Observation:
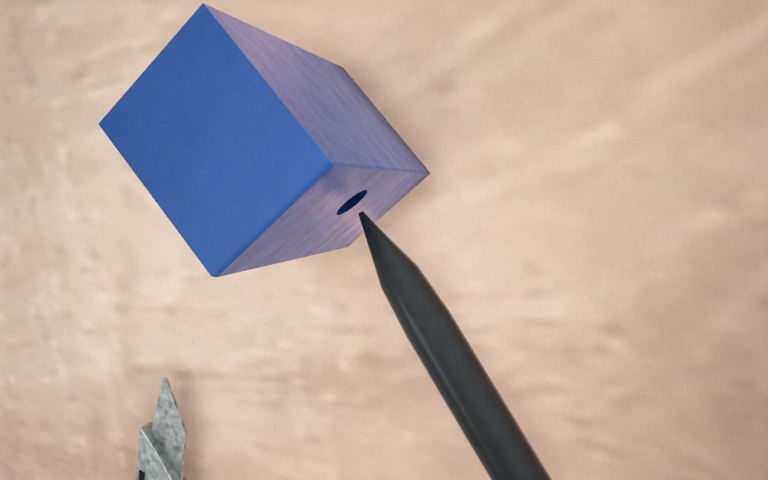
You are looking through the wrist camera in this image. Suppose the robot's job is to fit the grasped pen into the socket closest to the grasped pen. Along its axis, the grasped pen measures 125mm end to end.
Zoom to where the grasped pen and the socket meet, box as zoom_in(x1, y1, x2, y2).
zoom_in(280, 180, 470, 370)
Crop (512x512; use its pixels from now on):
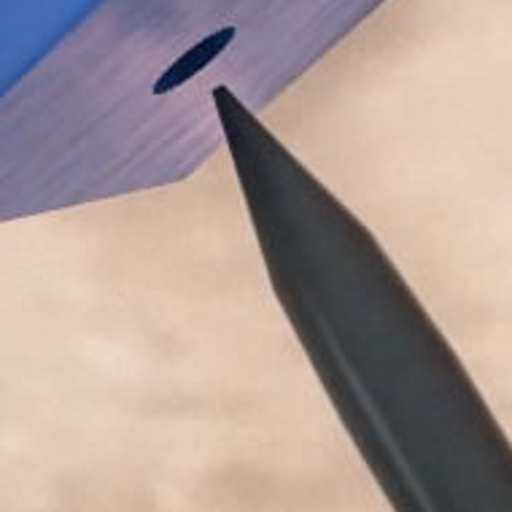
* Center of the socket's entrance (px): [193, 60]
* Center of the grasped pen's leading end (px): [217, 88]
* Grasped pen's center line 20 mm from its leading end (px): [367, 338]
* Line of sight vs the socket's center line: 77°
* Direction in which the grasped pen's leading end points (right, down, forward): [-0.51, -0.85, 0.16]
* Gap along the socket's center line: 2.9 mm
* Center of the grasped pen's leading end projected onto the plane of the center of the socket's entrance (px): [191, 56]

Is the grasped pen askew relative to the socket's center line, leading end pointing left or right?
Right

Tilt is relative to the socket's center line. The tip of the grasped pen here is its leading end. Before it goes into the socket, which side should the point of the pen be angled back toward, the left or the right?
It should be angled back toward the left.

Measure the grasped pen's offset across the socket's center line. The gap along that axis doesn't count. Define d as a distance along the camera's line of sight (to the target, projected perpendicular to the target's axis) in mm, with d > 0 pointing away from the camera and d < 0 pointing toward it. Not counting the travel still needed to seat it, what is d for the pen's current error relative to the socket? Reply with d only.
-1.6

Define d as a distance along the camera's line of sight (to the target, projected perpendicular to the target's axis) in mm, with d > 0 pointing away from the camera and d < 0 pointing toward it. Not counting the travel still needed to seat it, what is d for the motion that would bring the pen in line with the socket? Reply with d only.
1.6

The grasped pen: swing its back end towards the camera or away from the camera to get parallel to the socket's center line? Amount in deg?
1° away
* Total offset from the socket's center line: 1.6 mm
